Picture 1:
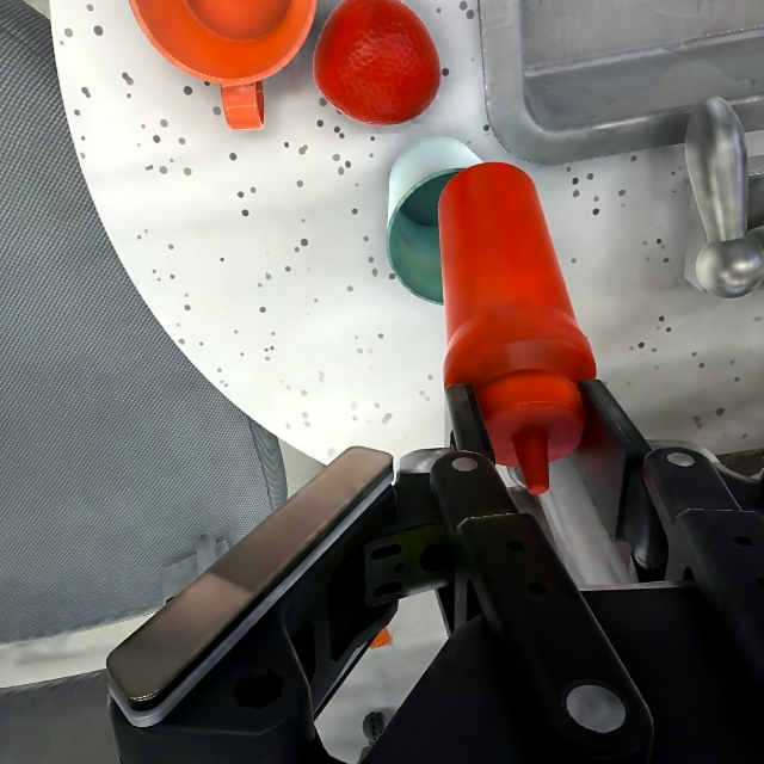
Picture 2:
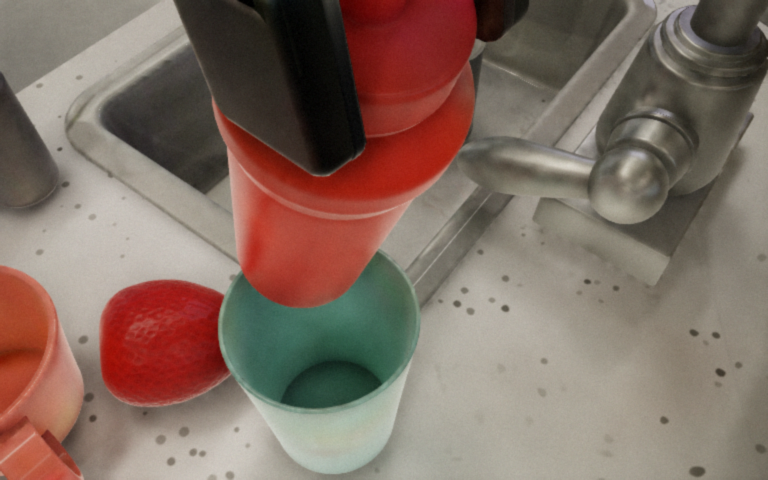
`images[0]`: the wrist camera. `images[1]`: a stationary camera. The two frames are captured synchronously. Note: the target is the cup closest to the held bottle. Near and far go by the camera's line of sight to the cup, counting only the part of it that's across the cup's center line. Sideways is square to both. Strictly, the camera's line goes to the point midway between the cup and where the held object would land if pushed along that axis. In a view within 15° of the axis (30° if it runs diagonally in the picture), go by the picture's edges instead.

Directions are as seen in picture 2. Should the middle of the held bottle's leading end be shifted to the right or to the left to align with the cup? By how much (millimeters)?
right, 1.8 mm
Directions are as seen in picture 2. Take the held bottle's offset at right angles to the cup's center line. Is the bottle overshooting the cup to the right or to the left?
left
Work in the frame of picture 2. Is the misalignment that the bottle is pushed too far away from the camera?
Yes
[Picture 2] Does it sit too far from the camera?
Yes.
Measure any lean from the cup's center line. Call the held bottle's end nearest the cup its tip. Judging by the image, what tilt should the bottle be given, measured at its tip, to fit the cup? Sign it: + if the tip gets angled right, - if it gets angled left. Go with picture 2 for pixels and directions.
8°
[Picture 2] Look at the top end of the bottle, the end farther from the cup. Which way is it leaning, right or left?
Right
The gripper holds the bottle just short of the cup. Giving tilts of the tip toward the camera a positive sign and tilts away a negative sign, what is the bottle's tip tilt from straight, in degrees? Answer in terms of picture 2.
-17°
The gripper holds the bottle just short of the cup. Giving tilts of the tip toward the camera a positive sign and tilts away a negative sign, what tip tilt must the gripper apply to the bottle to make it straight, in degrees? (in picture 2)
+17°
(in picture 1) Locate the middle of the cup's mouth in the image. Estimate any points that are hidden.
(458, 241)
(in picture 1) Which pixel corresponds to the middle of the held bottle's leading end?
(486, 202)
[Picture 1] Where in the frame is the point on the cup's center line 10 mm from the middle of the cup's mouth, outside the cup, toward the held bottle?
(462, 252)
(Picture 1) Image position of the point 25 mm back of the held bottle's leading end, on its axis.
(496, 254)
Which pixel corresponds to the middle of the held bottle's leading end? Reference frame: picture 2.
(301, 247)
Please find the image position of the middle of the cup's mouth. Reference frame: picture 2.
(319, 315)
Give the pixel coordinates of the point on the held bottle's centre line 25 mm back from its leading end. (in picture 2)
(312, 209)
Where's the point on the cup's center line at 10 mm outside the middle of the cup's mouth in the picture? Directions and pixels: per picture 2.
(316, 294)
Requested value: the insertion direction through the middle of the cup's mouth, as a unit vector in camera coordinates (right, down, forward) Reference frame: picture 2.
[-0.01, 0.58, 0.82]
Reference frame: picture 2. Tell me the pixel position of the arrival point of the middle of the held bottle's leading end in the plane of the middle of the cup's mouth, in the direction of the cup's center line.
(303, 260)
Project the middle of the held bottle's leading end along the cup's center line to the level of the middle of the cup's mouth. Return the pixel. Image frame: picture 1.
(483, 197)
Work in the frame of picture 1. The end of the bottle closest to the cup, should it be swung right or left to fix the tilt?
It should be swung left.
